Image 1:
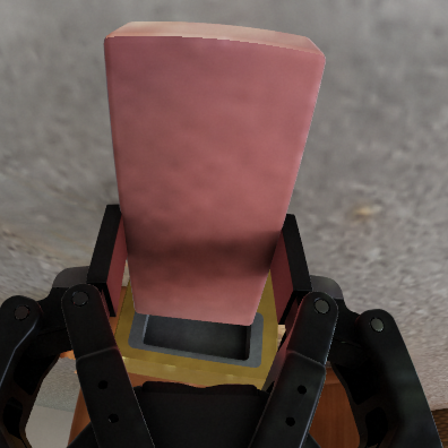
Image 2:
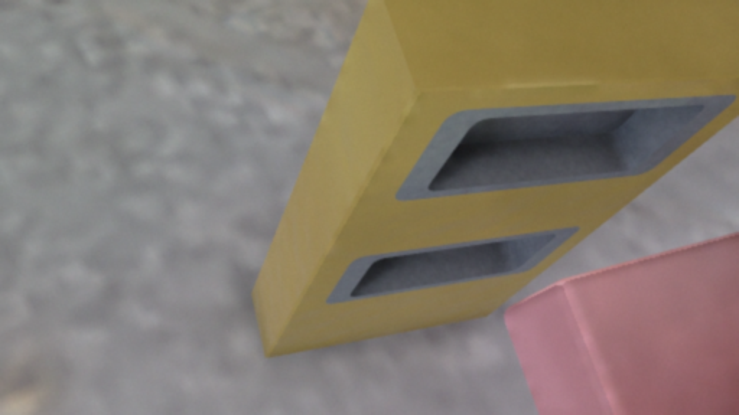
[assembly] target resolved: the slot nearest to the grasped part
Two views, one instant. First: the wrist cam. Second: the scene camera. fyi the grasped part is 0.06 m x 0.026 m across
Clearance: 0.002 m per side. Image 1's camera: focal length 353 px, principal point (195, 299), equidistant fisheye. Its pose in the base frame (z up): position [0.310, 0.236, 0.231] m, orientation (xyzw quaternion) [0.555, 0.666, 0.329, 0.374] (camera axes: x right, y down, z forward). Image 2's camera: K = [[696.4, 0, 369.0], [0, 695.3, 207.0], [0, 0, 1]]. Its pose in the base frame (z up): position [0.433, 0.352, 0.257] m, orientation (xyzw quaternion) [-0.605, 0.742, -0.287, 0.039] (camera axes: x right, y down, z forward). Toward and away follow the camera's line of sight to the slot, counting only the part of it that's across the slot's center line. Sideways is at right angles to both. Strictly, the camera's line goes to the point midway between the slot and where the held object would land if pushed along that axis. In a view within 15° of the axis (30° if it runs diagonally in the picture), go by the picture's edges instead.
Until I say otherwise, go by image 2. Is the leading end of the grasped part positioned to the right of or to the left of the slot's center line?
right
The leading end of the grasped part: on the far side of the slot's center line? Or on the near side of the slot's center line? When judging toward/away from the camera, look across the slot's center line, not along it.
far side
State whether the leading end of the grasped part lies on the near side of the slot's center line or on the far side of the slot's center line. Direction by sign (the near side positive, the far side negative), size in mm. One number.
-4.4
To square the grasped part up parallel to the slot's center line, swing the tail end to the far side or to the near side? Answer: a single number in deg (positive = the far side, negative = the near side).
-7
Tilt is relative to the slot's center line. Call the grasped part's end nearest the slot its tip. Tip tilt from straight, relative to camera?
7° toward the camera.
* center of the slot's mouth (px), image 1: (198, 329)
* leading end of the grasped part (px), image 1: (195, 301)
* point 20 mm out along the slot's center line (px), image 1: (202, 314)
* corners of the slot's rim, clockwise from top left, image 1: (150, 299), (252, 316), (248, 361), (140, 343)
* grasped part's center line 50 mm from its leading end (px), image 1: (201, 229)
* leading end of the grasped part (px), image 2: (634, 265)
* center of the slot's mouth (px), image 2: (566, 148)
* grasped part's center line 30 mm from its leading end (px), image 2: (692, 398)
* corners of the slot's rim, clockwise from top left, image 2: (476, 119), (710, 104), (633, 169), (423, 192)
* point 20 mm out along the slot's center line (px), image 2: (600, 223)
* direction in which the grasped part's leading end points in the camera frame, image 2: [-0.30, -0.91, 0.28]
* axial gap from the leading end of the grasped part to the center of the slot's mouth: 30.7 mm
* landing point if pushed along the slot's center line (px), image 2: (581, 149)
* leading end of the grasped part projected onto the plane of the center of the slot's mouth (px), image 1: (190, 326)
